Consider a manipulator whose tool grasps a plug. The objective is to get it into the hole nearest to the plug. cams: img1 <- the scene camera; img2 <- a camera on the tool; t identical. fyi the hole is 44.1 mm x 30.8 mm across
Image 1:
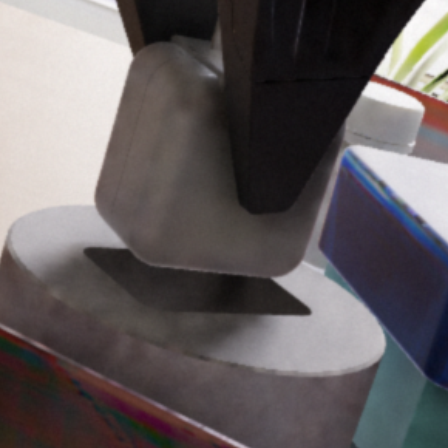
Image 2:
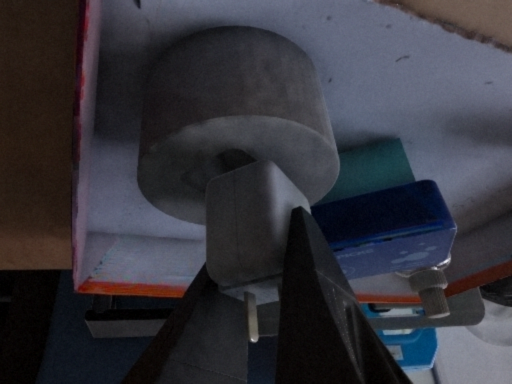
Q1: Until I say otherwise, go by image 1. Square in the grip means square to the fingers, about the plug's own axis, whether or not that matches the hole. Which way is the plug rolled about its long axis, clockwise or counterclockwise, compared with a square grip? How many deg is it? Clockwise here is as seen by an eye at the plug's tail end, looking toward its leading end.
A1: 8 degrees clockwise
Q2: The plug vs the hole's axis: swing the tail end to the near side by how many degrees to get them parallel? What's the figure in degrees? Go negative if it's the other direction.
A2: -1
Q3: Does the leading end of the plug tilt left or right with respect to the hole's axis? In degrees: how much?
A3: 0 degrees
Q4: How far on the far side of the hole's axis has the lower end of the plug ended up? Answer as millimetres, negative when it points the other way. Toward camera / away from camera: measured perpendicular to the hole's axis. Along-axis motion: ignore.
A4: 7.5
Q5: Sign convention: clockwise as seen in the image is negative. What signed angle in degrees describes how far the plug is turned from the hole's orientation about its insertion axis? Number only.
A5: -8
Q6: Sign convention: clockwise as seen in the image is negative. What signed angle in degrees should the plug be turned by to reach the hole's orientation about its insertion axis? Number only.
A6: 8
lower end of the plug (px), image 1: (191, 251)
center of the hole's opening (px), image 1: (198, 281)
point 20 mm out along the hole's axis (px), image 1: (225, 193)
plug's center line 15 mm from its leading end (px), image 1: (210, 186)
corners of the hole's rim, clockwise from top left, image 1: (74, 245), (241, 255), (321, 316), (148, 310)
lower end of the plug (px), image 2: (259, 186)
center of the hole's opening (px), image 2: (240, 184)
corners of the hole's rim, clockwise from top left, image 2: (174, 178), (235, 144), (299, 190), (244, 214)
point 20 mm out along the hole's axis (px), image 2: (244, 228)
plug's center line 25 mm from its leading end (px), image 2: (265, 243)
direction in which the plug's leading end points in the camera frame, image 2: [-0.08, -0.85, 0.51]
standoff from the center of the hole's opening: 3.4 mm
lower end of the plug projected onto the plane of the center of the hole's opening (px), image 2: (258, 179)
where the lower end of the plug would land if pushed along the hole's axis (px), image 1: (186, 265)
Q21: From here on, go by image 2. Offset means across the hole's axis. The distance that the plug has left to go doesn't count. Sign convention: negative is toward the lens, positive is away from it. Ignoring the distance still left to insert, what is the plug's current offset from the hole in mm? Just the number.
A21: -2.8
